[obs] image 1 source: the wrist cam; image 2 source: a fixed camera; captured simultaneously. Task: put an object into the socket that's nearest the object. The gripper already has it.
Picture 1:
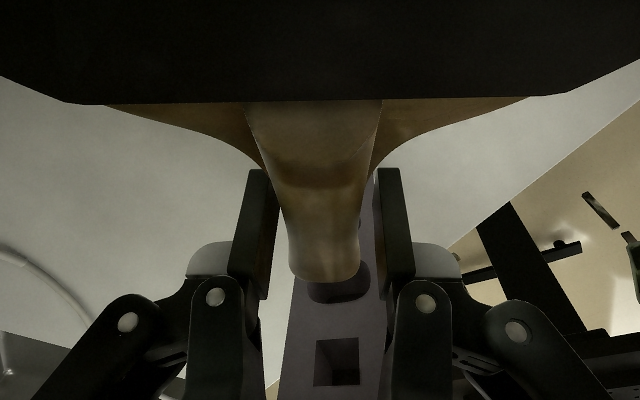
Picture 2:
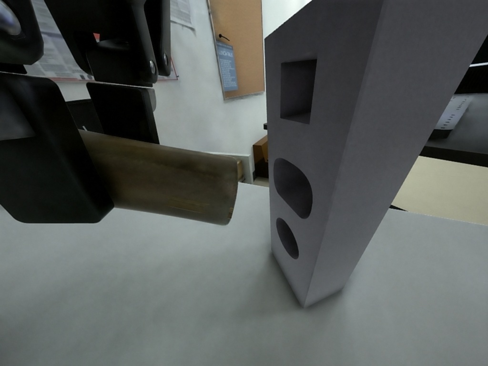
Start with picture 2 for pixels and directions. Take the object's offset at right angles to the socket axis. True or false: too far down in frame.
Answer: False

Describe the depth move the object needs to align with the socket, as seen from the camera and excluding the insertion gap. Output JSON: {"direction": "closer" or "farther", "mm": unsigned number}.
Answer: {"direction": "farther", "mm": 4.6}

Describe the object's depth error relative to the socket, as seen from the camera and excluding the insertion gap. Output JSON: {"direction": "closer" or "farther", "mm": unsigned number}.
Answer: {"direction": "closer", "mm": 4.6}

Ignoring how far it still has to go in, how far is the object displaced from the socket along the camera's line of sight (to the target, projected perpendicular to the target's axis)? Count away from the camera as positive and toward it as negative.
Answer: -4.6 mm

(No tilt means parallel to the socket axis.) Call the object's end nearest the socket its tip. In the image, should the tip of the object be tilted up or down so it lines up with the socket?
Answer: up
